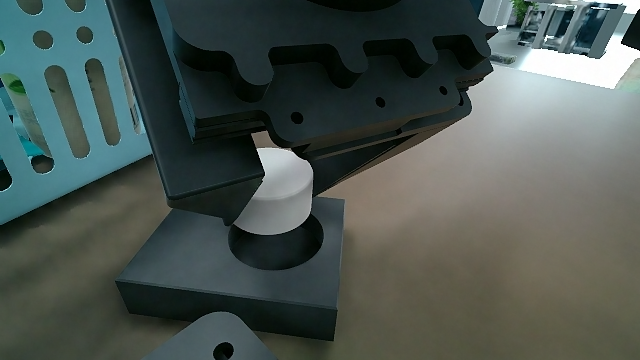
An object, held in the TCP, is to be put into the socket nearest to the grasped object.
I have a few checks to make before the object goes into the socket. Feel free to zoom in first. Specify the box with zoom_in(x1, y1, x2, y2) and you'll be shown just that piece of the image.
zoom_in(160, 100, 350, 290)
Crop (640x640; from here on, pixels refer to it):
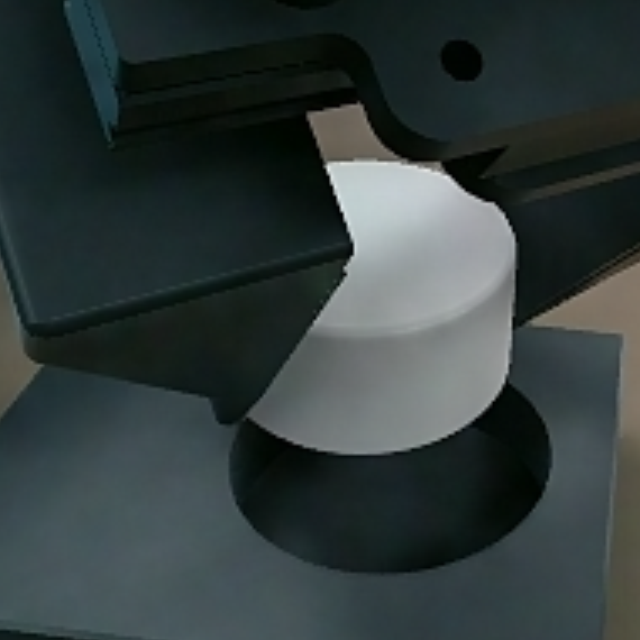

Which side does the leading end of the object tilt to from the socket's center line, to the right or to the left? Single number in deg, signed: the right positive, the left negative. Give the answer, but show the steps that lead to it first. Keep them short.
Leading end at (368, 351)
10 mm back along its center line: (367, 295)
If it were straight, that would be at (365, 292)
The difference has a component of 1.8 px to the right
At about 7.57 px/mm, that's 1.8 / 7.57 = 0.2 mm
Its rear end leans asin(0.2 / 10) = 1° that way, so its leading end points to the left
=> -1

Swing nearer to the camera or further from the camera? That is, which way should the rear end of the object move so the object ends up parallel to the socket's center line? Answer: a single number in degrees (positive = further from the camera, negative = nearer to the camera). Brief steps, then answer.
If it were straight, the object would be seen about 52° from end-on
It's seen about 49° from end-on
Its rear end leans 52 - 49 = 3° nearer to the camera, so its leading end points further from the camera
=> 3

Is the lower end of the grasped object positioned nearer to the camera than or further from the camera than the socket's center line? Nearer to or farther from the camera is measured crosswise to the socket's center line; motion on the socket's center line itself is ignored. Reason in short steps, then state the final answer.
Leading end at (368, 351), socket at (392, 449)
Gap along the axis ≈ 5.3 mm
Pushed straight in, it lands at (369, 381)
Its miss has a component of 68.7 px further from the camera
Scale that way ≈ 4.83 px/mm
Offset = 68.7 / 4.83 = 14.2 mm
=> Further
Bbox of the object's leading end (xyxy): [222, 267, 508, 455]
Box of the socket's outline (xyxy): [228, 352, 551, 573]
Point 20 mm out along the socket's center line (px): (389, 326)
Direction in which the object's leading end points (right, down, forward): [-0.08, 0.80, 0.60]
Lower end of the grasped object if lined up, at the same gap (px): (392, 418)
